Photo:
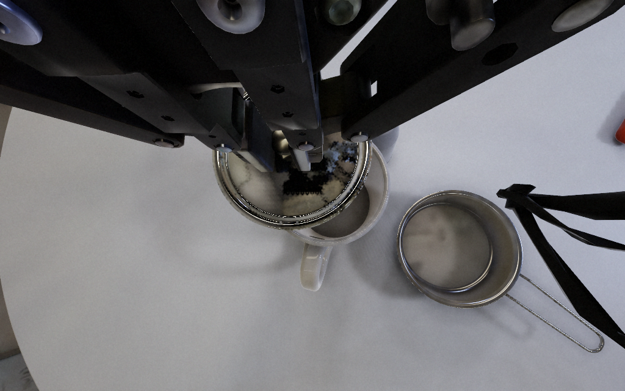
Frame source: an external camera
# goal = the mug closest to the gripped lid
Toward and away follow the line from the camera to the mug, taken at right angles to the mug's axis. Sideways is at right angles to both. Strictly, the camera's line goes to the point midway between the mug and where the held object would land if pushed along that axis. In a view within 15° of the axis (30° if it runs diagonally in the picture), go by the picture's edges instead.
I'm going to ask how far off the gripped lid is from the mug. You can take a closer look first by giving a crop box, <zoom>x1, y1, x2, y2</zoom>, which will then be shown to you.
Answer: <zoom>170, 70, 450, 350</zoom>
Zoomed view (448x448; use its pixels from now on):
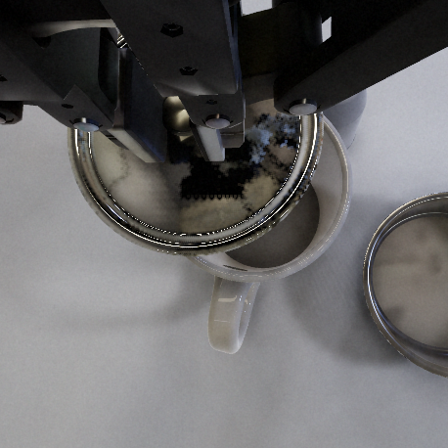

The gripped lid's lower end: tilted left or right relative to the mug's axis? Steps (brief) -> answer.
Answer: Lower end at (193, 127)
10 mm back along its center line: (188, 118)
If it were straight, that would be at (186, 117)
The difference has a component of 1.1 px right
At about 2.79 px/mm, that's 1.1 / 2.79 = 0.4 mm
Its top leans asin(0.4 / 10) = 2° that way, so its lower end points left
So: left

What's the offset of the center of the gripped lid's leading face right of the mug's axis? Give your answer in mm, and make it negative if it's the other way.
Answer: -9.0

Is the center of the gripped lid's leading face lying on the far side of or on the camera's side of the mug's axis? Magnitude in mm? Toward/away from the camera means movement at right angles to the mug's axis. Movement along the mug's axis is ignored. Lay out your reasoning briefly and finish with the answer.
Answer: Lower end at (193, 127), mug at (249, 180)
Gap along the axis ≈ 15.1 mm
Pushed straight on, it lands at (202, 140)
Its miss has a component of 57.4 px away from the camera
Scale that way ≈ 2.27 px/mm
Offset = 57.4 / 2.27 = 25.3 mm
So: 25.3 mm to the far side

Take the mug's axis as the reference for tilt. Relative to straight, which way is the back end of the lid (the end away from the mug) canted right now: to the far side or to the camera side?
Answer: Camera side

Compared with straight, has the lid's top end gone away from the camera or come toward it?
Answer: Toward

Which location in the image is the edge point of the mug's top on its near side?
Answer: (301, 269)

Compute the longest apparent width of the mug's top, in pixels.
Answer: 200

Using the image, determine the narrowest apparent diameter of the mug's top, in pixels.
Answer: 192
